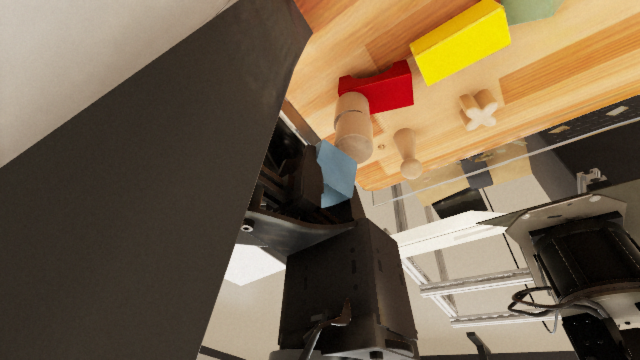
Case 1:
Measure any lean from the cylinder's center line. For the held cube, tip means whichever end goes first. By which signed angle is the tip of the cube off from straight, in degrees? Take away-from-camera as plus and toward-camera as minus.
-10.7°

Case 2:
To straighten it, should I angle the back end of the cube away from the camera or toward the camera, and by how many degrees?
Toward the camera, 10.7 degrees

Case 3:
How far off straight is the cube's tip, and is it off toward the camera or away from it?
10.7°, toward the camera

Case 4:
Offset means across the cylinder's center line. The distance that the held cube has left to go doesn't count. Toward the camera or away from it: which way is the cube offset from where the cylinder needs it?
Toward

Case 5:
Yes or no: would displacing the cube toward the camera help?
No

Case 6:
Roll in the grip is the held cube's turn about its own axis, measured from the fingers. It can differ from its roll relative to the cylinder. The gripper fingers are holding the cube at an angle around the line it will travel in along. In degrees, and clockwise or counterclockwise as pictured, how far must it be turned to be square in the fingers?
10.4 degrees, clockwise

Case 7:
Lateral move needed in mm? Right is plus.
18.0 mm

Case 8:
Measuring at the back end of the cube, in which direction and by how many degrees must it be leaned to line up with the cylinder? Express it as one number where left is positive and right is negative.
-6.6°
